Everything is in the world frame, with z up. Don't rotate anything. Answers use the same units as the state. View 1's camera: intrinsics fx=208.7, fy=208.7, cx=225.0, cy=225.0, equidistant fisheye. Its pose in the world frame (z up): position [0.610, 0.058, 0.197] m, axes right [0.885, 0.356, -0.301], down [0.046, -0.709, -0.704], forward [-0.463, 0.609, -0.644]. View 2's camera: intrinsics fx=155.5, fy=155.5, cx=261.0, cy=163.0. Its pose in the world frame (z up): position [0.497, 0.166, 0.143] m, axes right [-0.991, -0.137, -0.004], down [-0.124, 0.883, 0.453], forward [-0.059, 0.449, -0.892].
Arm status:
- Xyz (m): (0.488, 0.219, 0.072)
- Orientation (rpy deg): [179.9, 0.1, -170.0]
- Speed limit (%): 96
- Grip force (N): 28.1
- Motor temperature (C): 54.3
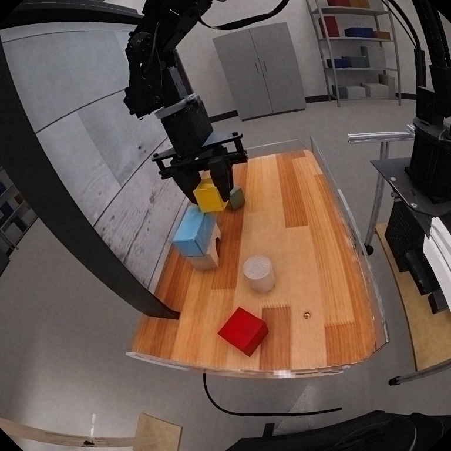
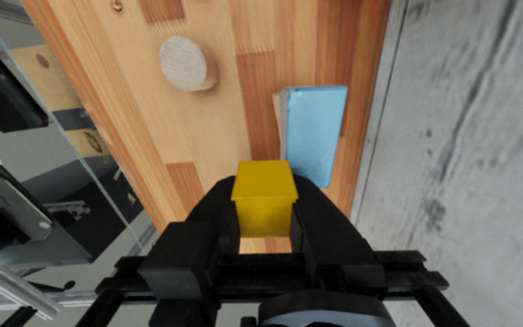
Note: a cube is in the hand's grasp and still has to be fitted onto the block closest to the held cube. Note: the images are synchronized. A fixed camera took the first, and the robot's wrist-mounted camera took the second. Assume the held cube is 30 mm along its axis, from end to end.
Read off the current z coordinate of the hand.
0.072 m
